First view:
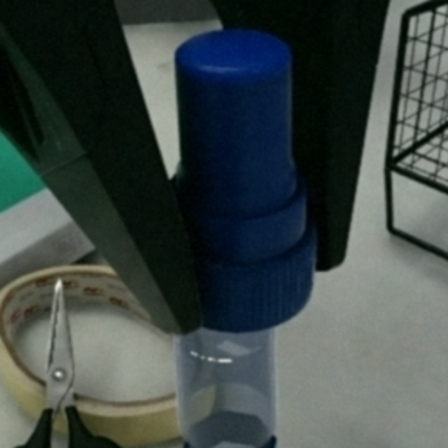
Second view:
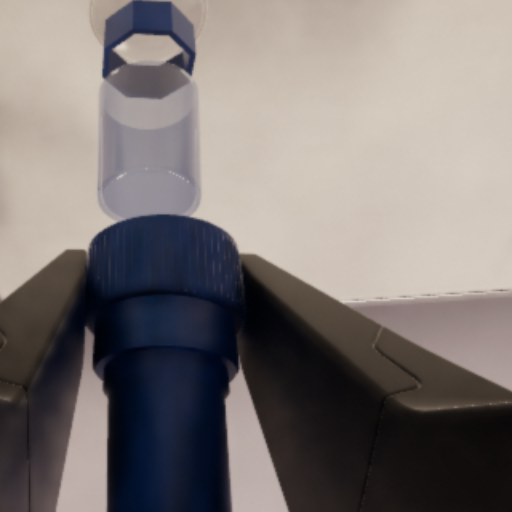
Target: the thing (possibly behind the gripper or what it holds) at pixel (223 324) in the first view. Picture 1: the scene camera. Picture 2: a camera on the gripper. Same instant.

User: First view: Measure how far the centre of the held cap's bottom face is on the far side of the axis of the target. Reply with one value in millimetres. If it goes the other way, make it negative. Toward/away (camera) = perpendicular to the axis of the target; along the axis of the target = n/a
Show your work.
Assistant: The first view: leading end at (239, 284), target at (223, 324)
The second view: leading end at (162, 255), target at (148, 201)
Let g be the gap along the axis, d the offset away from the first view's camera, and s the offset to the right in the first view
s ≈ 3.3 mm
In the first view it looks 7.5 mm out along the axis: 0.74 g + 0.68 d - 0.01 s = 7.5
In the second view it looks 10.0 mm out along the axis: 0.82 g - 0.45 d + 0.35 s = 10.0
Solving: g = 10.6 mm, d = -0.4 mm
Final answer: -0.4
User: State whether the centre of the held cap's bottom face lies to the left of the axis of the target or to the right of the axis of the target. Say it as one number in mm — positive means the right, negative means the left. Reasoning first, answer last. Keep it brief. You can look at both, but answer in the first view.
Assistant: Leading end at (239, 284), target at (223, 324)
Gap along the axis ≈ 10.6 mm
Pushed straight on, it lands at (240, 325)
Its miss has a component of 16.5 px to the right
Scale that way ≈ 5.01 px/mm
Offset = 16.5 / 5.01 = 3.3 mm
Final answer: 3.3
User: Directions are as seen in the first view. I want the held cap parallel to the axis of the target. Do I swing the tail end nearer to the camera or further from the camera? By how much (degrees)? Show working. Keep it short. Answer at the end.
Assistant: If it were straight, the held cap would be seen about 51° from end-on
It's seen about 51° from end-on
Its tail end leans 51 - 51 = 0°
Final answer: 0 degrees
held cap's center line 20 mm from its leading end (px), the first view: (236, 193)
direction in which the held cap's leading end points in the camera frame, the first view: [0.02, 0.76, 0.65]
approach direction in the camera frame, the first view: [0.01, 0.75, 0.66]
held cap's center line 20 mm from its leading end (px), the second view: (164, 361)
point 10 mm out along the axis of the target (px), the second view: (149, 246)
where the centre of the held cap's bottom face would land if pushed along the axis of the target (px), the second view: (161, 208)
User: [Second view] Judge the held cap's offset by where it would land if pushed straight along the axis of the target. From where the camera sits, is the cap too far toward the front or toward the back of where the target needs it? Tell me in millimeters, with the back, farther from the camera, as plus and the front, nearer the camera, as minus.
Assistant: +2.4 mm
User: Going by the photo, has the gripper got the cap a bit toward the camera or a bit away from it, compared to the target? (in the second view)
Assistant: A bit away from the camera, 2.4 mm.
